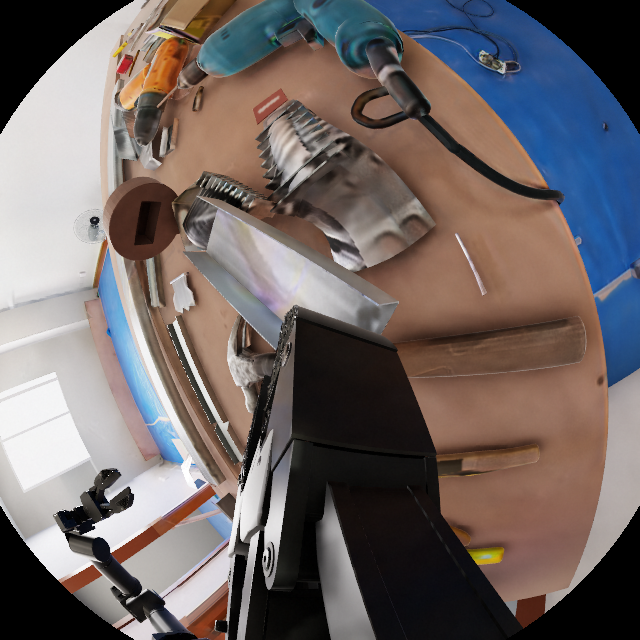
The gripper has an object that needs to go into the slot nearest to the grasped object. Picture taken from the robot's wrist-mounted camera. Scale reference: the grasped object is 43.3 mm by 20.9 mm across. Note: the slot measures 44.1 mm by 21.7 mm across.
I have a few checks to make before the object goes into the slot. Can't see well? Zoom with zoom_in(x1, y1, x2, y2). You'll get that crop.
zoom_in(70, 60, 430, 420)
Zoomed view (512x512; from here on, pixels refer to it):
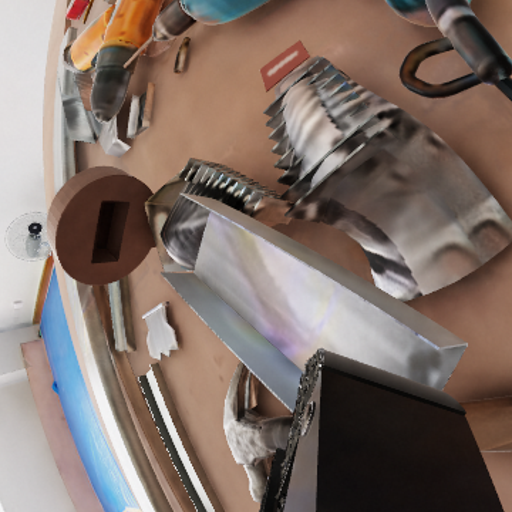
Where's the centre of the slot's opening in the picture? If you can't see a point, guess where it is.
x=109, y=232
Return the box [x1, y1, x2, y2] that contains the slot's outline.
[91, 200, 130, 263]
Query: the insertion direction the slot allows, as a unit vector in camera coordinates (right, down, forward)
[-0.77, -0.57, 0.29]
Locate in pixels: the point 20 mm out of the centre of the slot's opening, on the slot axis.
x=120, y=242
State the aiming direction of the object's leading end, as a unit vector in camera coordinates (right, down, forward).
[-0.70, -0.55, 0.46]
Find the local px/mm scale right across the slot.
1.5
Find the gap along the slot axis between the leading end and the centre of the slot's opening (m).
0.077
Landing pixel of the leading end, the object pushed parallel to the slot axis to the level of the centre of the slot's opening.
x=131, y=196
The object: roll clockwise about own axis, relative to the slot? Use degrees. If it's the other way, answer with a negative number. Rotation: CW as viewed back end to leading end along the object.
+1
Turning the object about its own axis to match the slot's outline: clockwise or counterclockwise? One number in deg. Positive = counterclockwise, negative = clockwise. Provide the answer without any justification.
+1
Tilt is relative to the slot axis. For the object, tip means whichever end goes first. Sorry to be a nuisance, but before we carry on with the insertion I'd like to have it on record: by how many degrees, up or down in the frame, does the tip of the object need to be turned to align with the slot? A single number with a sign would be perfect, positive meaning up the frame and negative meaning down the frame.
+9°
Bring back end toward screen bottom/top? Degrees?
Toward screen bottom, 9°
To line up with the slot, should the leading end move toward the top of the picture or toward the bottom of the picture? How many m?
0.013 m down
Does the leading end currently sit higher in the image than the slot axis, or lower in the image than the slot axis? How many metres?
0.013 m higher
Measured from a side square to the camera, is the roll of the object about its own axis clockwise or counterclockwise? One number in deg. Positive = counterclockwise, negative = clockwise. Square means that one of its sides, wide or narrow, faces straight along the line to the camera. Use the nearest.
+27
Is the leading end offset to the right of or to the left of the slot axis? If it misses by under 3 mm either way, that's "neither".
Right
